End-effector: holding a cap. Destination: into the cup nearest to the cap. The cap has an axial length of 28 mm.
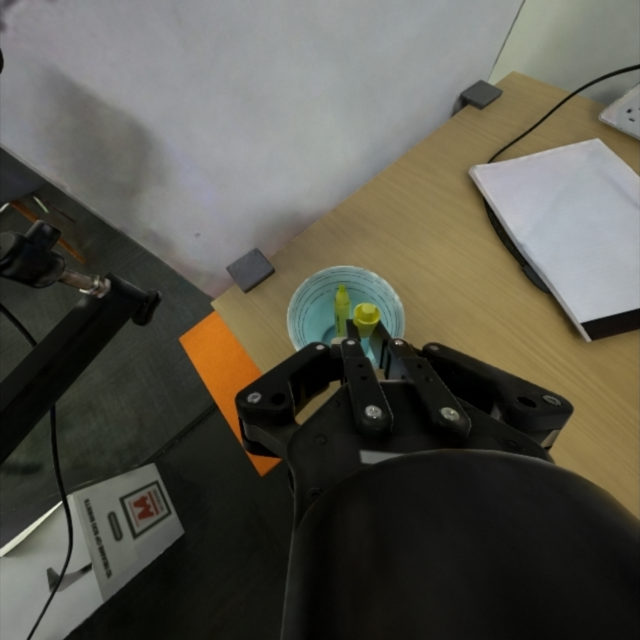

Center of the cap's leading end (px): (362, 330)
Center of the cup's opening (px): (344, 316)
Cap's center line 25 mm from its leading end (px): (367, 310)
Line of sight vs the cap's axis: 33 degrees
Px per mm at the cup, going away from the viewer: 1.1
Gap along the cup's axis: 3.3 mm
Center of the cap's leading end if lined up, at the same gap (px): (344, 314)
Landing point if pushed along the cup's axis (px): (362, 331)

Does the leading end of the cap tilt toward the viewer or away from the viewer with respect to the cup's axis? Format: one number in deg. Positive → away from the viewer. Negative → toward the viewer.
-16

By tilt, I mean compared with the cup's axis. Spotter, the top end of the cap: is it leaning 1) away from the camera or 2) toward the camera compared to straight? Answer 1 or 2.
1

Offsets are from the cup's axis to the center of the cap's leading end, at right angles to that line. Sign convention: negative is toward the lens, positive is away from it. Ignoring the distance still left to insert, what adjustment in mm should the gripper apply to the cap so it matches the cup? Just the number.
10.5

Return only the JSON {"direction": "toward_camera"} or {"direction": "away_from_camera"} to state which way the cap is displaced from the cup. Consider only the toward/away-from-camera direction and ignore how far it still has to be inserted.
{"direction": "toward_camera"}

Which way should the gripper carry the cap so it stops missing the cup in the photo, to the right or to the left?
It should carry it to the left.

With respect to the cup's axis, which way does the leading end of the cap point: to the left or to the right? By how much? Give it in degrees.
Left, 2 degrees

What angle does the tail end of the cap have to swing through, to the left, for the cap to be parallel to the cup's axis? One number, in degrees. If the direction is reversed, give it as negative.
2
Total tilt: 16 degrees
